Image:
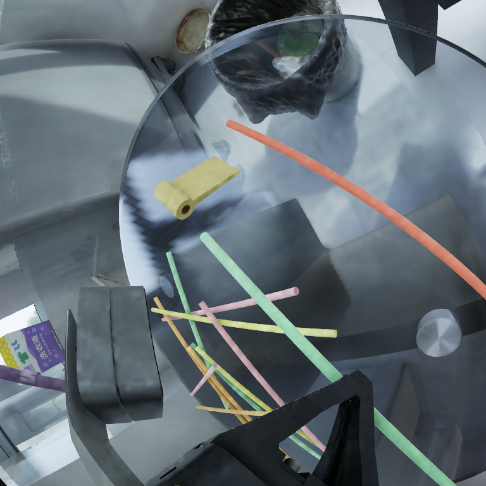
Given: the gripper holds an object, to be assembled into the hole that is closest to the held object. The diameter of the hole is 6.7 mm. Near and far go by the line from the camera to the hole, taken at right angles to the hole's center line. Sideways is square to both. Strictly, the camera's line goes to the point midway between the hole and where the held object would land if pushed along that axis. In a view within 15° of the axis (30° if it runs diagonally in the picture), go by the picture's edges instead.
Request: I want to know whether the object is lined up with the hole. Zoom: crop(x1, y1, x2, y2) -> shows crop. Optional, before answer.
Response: crop(170, 180, 270, 280)
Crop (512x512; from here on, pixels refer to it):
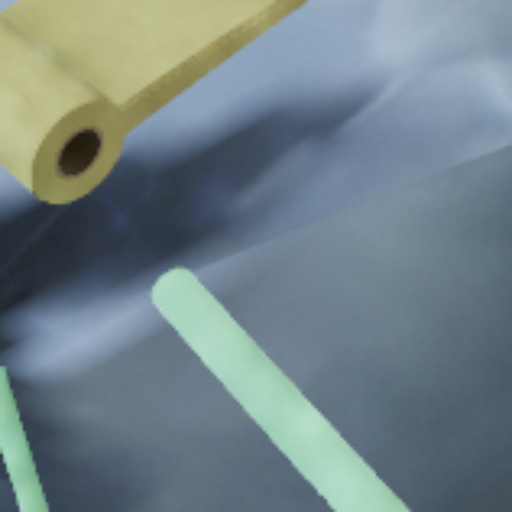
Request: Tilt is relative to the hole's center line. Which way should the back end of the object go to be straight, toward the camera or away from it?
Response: Away from the camera, by 6.5°.
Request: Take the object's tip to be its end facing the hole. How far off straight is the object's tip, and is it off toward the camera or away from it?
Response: 6.5°, away from the camera
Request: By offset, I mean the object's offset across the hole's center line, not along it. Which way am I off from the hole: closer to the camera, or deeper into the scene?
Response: Deeper into the scene.
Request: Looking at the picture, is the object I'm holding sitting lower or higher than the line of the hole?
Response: lower
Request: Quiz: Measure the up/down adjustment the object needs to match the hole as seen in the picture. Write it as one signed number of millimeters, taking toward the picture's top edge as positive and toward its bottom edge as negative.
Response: +5.3 mm
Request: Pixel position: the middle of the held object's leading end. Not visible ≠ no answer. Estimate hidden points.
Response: (171, 287)
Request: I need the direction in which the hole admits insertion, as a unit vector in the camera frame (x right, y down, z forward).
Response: [-0.72, -0.57, 0.38]
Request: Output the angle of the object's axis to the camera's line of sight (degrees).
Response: 53.2
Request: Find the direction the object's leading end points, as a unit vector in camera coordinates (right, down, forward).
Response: [-0.62, -0.61, 0.49]
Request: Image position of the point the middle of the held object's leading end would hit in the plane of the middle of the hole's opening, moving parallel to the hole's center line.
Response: (83, 210)
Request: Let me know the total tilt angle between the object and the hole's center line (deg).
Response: 8.8
